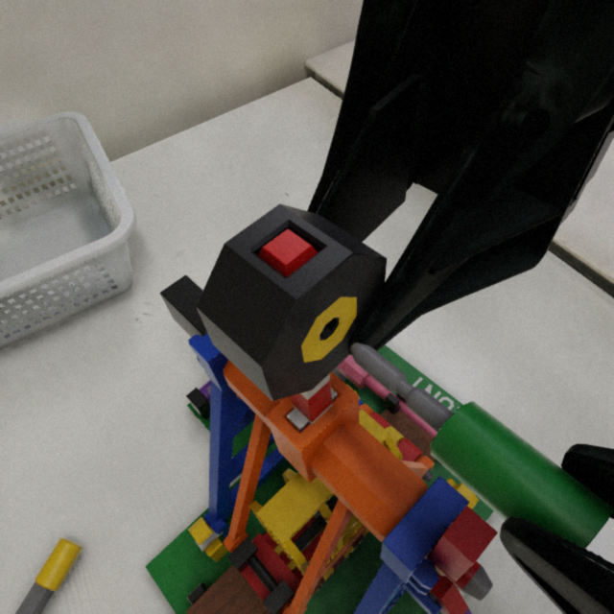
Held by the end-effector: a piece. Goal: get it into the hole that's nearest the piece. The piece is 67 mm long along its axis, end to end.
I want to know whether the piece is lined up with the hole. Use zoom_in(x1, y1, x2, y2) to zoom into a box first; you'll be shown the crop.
zoom_in(300, 280, 460, 440)
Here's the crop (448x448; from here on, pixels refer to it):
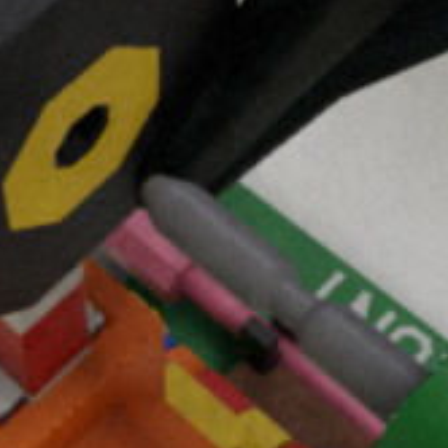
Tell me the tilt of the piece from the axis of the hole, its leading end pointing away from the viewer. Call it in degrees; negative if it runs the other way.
7
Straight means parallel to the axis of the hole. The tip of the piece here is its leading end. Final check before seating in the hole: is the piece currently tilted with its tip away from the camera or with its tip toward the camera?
It is tilted with its tip 7° away from the camera.
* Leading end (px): (148, 185)
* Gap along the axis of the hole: 8.7 mm
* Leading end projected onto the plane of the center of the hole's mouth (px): (83, 135)
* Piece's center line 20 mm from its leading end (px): (304, 312)
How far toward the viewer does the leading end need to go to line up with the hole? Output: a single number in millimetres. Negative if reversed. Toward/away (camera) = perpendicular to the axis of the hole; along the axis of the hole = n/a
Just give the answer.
-0.5
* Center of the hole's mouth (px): (84, 138)
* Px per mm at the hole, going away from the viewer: 4.0
